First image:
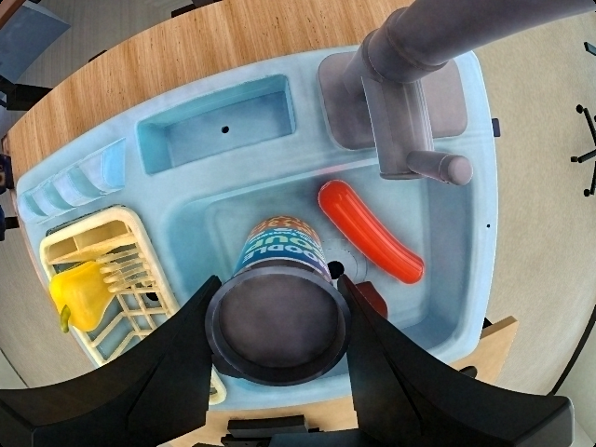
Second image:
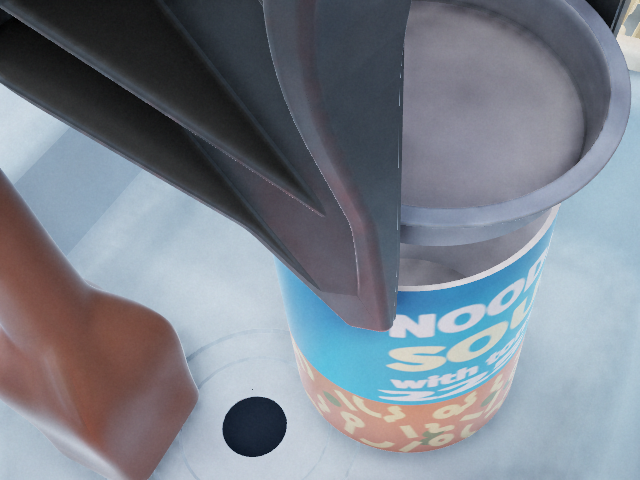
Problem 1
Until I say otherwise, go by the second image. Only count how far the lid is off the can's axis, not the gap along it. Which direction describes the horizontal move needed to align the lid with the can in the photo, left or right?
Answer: Left
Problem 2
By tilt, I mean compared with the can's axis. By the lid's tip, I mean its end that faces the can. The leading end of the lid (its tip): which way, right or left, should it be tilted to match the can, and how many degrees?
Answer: Right, 5°
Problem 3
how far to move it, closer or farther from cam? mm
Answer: farther, 1.5 mm
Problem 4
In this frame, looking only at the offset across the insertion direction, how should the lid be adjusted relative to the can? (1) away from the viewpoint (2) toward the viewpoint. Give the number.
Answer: 1
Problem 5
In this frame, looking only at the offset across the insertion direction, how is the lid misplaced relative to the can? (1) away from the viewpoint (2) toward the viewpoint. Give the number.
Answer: 2
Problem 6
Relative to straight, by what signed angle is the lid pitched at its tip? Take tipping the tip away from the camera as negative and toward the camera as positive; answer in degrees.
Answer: -4°
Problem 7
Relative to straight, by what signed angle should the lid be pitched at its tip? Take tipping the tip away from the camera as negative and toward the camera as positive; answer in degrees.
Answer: +4°
